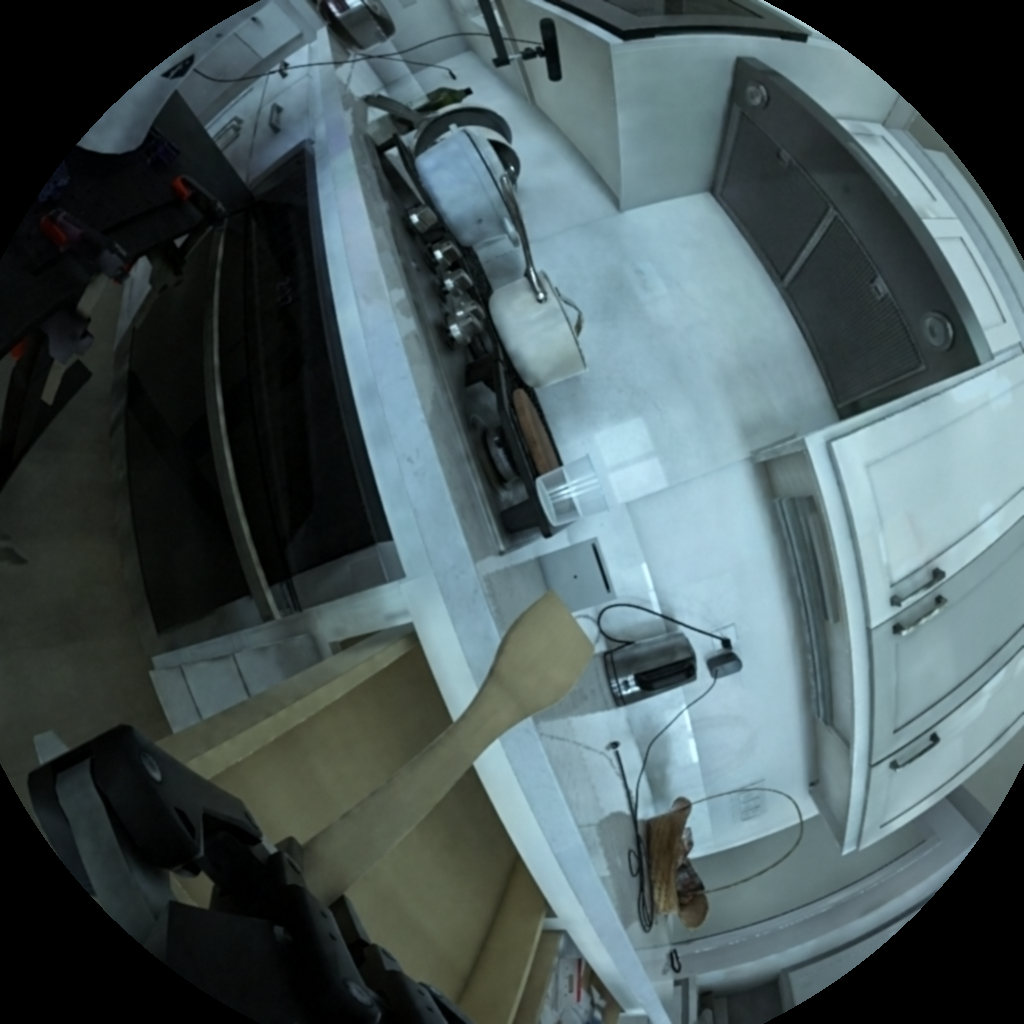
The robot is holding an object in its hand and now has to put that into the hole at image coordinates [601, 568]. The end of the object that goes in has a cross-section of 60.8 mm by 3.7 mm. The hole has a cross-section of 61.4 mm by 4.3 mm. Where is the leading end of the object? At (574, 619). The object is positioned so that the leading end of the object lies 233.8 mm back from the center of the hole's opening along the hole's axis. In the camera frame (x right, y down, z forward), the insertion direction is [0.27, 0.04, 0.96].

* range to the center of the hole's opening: 53.1 cm
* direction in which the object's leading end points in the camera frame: [0.49, -0.22, 0.84]
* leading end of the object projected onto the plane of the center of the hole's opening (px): (594, 579)
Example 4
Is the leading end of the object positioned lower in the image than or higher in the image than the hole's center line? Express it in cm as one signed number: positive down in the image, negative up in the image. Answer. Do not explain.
1.59
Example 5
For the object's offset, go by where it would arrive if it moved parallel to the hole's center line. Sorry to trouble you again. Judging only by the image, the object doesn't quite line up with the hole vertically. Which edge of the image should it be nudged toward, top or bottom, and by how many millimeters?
Top, 15.9 mm
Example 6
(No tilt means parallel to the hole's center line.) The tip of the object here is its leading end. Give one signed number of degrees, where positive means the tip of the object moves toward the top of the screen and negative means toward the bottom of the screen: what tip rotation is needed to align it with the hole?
-15
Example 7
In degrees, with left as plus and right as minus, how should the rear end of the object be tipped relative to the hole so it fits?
-15°
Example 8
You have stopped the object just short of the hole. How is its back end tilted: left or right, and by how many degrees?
Left, 15°
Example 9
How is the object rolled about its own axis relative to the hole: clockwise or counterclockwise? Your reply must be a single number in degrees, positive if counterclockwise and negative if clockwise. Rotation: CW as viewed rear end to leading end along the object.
16
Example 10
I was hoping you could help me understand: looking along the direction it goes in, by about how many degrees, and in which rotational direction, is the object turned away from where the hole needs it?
16° counterclockwise
